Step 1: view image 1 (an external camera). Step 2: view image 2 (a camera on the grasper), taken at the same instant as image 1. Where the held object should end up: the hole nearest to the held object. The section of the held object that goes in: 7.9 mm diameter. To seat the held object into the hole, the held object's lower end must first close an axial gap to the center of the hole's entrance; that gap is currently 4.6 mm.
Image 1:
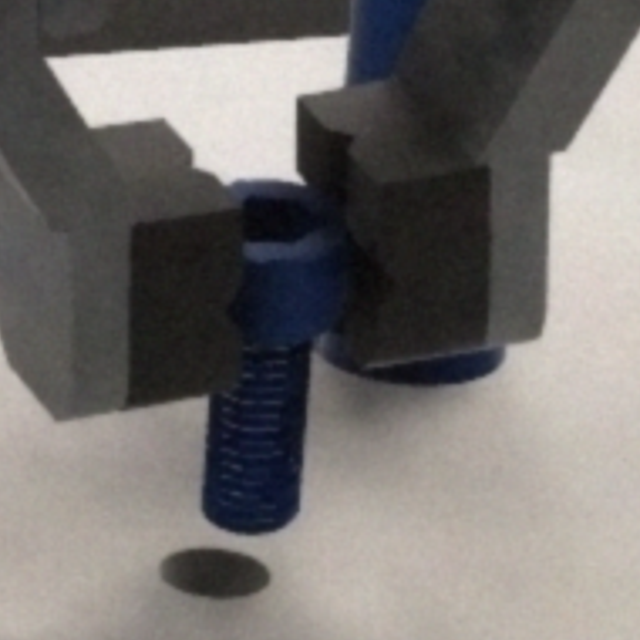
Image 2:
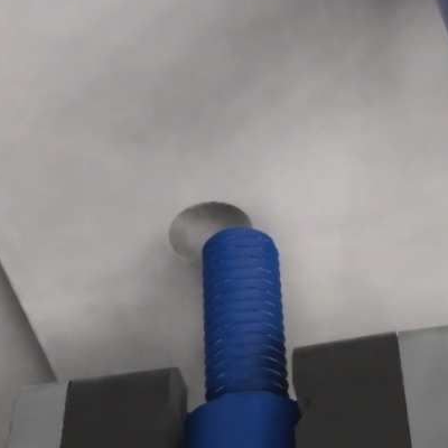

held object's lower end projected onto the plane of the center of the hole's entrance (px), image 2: (236, 220)
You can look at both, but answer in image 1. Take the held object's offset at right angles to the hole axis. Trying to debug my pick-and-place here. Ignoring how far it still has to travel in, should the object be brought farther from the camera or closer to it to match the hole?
Closer
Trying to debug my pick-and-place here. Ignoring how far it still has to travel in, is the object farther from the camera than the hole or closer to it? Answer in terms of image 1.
Farther
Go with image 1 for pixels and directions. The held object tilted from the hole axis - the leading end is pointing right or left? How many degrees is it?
1 degree right
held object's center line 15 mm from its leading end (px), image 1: (261, 355)
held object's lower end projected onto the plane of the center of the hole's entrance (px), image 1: (245, 562)
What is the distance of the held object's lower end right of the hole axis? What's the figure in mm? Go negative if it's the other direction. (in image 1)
2.4
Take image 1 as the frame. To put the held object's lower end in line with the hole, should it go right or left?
left
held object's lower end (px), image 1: (249, 510)
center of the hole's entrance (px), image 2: (210, 234)
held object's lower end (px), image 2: (240, 250)
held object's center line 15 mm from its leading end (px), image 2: (246, 378)
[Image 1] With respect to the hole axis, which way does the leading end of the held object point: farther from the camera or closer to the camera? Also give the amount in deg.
10 degrees farther
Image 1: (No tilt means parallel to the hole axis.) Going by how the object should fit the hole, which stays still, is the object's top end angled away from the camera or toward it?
The top end is angled 10 degrees toward the camera.
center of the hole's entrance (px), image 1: (214, 572)
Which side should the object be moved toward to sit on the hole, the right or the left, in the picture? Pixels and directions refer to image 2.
left
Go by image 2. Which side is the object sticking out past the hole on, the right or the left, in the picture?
right
